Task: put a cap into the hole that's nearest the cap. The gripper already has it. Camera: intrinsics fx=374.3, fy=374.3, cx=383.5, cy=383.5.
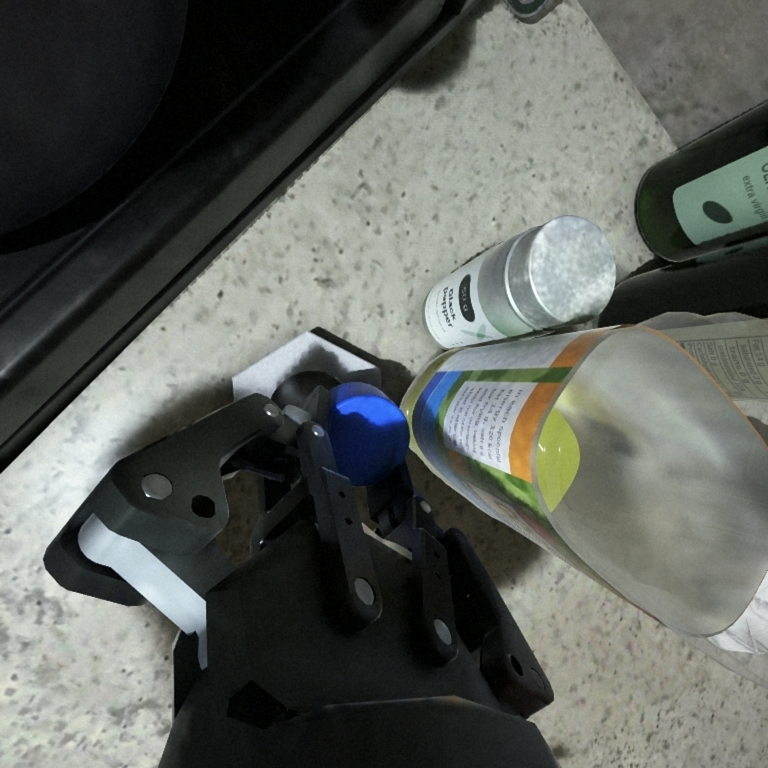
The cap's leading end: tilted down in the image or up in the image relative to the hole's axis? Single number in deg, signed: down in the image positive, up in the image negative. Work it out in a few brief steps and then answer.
Leading end at [353, 422]
20 mm back along its center line: [361, 438]
If it were straight, that would be at [362, 428]
The difference has a component of 9.6 px down in the image
At about 2.27 px/mm, that's 9.6 / 2.27 = 4.2 mm
Its rear end leans asin(4.2 / 20) = 12° that way, so its leading end points up in the image
Final answer: -12

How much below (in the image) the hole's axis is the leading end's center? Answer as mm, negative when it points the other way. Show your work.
Leading end at [353, 422], hole at [313, 414]
Gap along the axis ≈ 18.5 mm
Pushed straight in, it lands at [346, 418]
Its miss has a component of 5.0 px down in the image
Scale that way ≈ 1.88 px/mm
Offset = 5.0 / 1.88 = 2.7 mm
Final answer: 2.7

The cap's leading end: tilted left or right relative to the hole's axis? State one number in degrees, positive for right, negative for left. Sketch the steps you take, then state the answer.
Leading end at [353, 422]
20 mm back along its center line: [361, 438]
If it were straight, that would be at [362, 428]
The difference has a component of 0.1 px left
At about 2.22 px/mm, that's 0.1 / 2.22 = 0.0 mm
Its rear end leans asin(0.0 / 20) = 0° that way
Final answer: 0

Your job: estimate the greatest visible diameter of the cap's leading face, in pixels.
86 px

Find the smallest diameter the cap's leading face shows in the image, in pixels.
79 px

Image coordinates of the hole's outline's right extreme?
[356, 413]

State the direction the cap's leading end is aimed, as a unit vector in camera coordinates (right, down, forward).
[-0.27, -0.24, 0.93]

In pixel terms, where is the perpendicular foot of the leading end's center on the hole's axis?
[317, 418]
